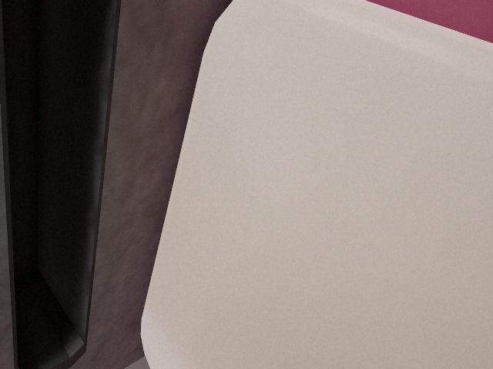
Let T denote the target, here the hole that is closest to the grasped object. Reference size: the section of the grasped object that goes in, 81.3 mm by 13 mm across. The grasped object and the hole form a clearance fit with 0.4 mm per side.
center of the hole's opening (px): (58, 225)
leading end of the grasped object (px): (184, 204)
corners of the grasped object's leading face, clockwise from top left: (205, 11), (255, 24), (172, 310), (134, 331)
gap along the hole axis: 9.4 mm
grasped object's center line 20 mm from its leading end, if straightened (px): (258, 270)
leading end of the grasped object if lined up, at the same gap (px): (82, 258)
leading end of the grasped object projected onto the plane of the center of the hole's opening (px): (156, 180)
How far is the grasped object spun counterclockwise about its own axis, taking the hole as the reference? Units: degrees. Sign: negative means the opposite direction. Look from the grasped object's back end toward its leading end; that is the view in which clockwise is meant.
-1
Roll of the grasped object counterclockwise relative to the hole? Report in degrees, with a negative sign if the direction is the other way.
-1
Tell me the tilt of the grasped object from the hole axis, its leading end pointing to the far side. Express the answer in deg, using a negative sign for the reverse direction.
-1
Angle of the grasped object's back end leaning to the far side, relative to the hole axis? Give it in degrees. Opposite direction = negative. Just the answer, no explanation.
1
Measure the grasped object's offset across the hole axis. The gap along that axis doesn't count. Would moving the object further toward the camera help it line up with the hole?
Yes
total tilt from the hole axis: 1°
